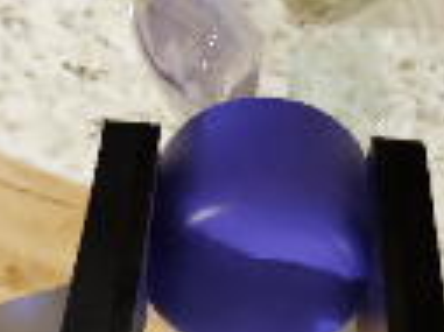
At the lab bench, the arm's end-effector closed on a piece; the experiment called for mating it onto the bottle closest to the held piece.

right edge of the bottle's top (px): [377, 141]
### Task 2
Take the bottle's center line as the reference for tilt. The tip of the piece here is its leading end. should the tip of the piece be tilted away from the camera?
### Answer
yes
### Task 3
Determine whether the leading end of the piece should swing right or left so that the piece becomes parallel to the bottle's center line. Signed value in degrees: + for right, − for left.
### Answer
1
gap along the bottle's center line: 12 mm
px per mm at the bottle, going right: 6.3
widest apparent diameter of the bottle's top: 162 px
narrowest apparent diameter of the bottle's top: 149 px
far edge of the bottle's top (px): [290, 210]
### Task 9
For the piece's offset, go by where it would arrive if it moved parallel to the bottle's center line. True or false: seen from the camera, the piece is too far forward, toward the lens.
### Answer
False
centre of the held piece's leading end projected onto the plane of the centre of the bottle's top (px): [267, 148]
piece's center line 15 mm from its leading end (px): [258, 259]
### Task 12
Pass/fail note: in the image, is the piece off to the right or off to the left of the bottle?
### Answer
Off to the left
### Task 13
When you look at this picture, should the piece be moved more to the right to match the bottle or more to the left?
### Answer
right
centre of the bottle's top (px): [296, 136]
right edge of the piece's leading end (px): [370, 189]
